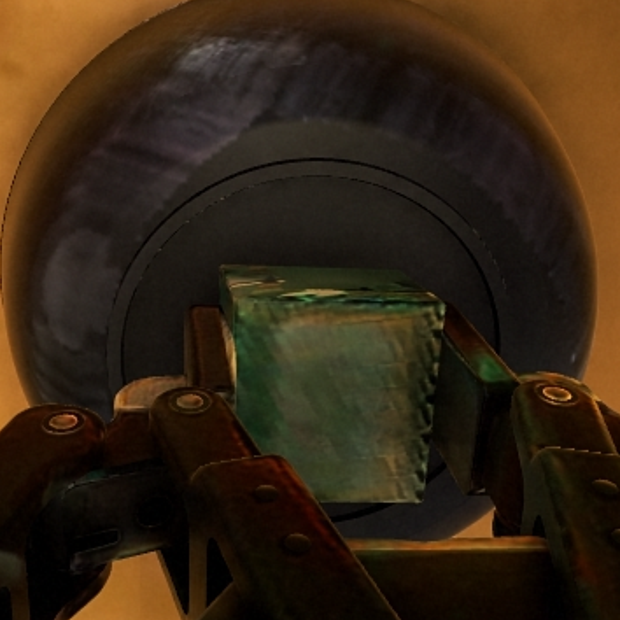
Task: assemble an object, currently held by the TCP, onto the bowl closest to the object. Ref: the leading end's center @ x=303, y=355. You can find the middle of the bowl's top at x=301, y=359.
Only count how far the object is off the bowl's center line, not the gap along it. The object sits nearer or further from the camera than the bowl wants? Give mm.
Nearer, 4.8 mm.
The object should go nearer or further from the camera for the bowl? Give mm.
Further, 4.8 mm.
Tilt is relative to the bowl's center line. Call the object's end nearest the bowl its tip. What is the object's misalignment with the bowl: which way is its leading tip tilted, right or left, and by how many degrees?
Left, 5 degrees
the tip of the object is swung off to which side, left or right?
left
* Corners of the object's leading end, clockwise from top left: x=219, y=263, x=399, y=267, x=382, y=442, x=212, y=440
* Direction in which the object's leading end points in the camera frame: [-0.02, -0.26, 0.97]
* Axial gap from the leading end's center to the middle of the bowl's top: 9.9 mm
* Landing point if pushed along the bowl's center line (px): x=299, y=339
